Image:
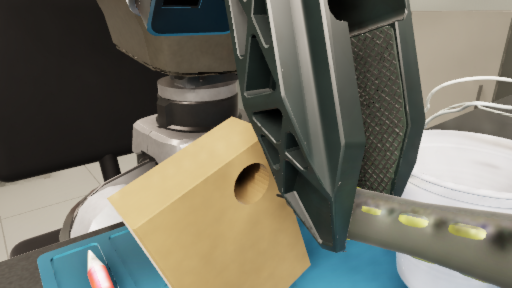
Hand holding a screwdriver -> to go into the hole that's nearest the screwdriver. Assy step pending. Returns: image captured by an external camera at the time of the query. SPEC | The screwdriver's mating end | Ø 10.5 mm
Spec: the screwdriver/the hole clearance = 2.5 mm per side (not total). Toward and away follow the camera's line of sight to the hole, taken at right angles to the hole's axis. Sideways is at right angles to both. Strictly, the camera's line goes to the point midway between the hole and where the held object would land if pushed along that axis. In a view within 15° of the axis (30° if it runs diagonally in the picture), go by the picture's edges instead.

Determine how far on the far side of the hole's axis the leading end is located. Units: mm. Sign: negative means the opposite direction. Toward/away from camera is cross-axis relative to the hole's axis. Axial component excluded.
2.0
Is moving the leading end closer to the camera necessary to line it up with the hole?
yes
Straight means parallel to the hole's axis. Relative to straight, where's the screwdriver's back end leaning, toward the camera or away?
It's leaning toward the camera.
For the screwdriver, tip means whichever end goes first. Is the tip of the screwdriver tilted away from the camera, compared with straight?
Yes
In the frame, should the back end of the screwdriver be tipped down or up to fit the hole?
down
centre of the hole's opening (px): (252, 184)
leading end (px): (276, 194)
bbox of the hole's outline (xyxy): [234, 162, 269, 204]
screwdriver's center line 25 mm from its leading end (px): (336, 209)
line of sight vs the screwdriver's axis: 42°
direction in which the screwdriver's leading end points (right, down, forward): [-0.61, -0.04, 0.79]
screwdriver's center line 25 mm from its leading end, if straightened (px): (336, 229)
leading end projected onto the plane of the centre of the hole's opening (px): (257, 183)
